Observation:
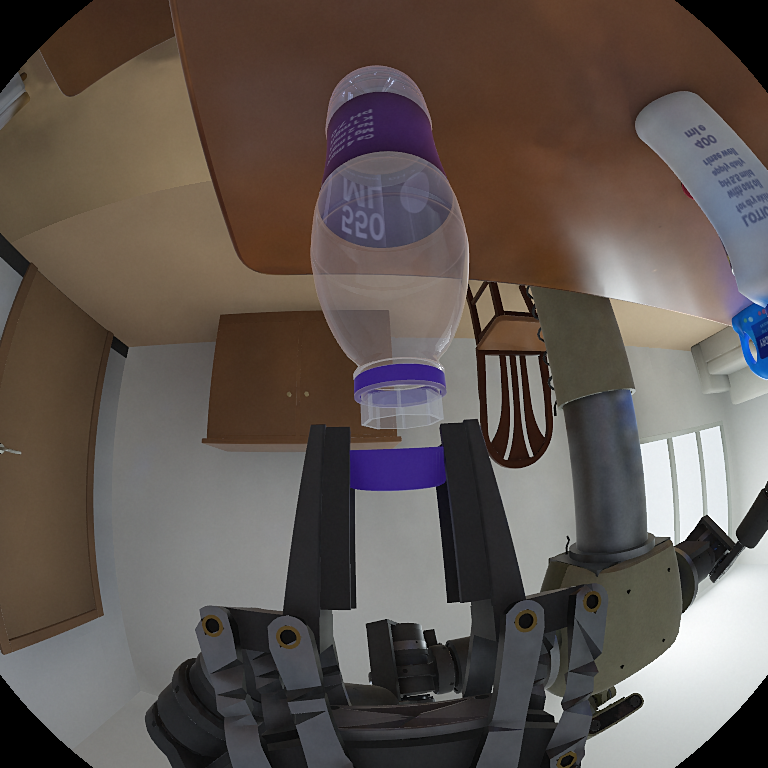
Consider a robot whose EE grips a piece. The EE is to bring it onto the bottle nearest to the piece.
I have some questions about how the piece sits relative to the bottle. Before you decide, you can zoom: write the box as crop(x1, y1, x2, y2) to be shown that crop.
crop(310, 380, 500, 570)
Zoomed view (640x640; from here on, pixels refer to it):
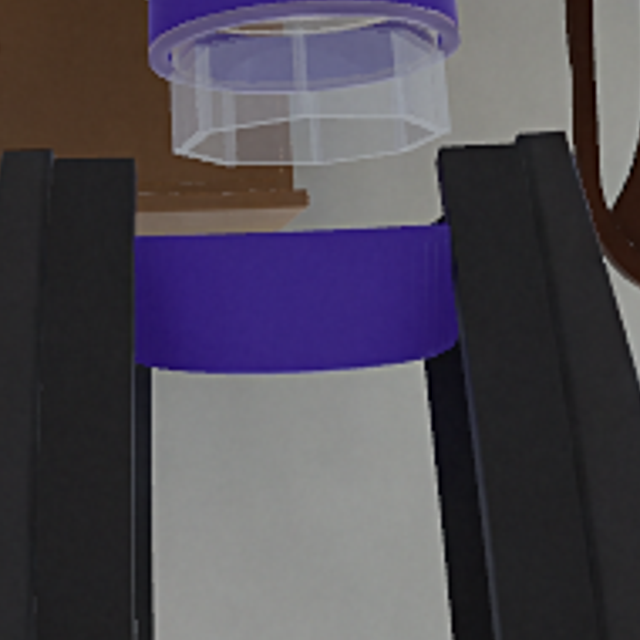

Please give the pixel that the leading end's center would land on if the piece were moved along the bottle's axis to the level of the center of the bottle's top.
(281, 141)

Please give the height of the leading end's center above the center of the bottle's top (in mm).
8.8

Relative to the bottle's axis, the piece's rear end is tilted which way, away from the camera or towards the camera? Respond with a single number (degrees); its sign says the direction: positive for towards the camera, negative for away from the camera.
-6

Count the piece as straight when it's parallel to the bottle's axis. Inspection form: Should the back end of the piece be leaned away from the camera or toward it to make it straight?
The back end should be leaned 6° toward the camera.

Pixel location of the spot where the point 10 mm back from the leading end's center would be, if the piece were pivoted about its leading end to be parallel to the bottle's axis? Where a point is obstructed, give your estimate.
(293, 335)

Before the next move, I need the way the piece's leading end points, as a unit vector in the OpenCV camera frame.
[-0.03, -0.98, 0.20]

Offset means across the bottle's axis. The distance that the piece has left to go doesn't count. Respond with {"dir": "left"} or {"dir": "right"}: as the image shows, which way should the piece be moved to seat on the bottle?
{"dir": "right"}

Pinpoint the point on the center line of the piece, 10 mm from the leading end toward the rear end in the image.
(291, 335)

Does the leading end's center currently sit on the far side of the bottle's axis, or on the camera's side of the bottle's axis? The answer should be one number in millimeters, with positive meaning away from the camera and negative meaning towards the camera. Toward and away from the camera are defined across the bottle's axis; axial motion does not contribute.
-1.7

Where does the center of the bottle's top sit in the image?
(311, 142)

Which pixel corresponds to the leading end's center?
(287, 231)

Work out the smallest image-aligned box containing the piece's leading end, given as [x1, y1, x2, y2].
[116, 223, 458, 236]

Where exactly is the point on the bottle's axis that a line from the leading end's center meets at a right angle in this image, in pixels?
(316, 231)
